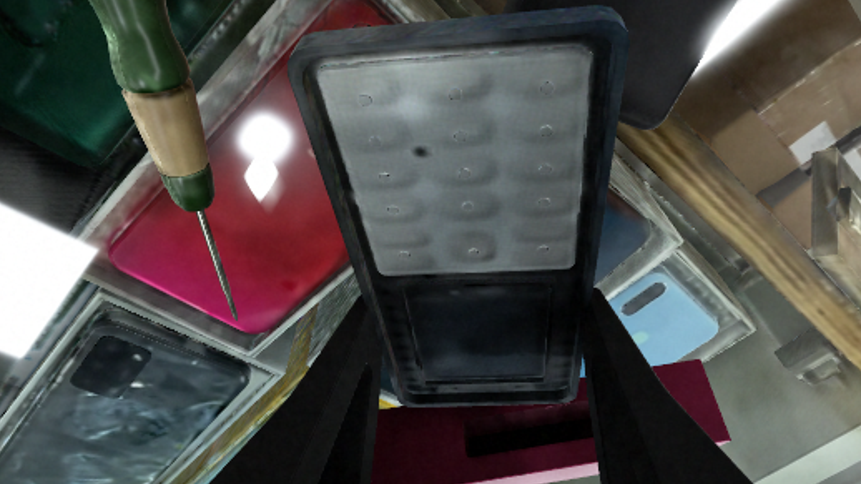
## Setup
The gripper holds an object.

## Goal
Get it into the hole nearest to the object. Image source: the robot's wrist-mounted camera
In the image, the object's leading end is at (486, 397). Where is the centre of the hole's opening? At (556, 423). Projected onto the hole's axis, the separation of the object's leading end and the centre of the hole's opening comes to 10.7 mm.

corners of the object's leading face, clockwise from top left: (405, 390), (569, 386), (571, 404), (403, 408)
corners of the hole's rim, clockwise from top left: (462, 420), (641, 391), (652, 427), (466, 458)
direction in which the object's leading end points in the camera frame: [0.06, 0.73, 0.68]
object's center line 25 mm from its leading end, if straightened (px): (483, 373)
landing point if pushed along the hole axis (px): (487, 405)

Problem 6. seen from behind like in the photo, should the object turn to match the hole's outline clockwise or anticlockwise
anticlockwise

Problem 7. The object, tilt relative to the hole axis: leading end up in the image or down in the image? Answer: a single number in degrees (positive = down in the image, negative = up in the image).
13

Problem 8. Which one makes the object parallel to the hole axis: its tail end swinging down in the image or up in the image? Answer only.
down

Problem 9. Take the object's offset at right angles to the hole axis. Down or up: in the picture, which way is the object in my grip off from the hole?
up

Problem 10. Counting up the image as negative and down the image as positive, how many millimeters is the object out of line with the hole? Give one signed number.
-5.3 mm

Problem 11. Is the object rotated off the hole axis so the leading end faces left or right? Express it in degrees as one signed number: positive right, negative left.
1
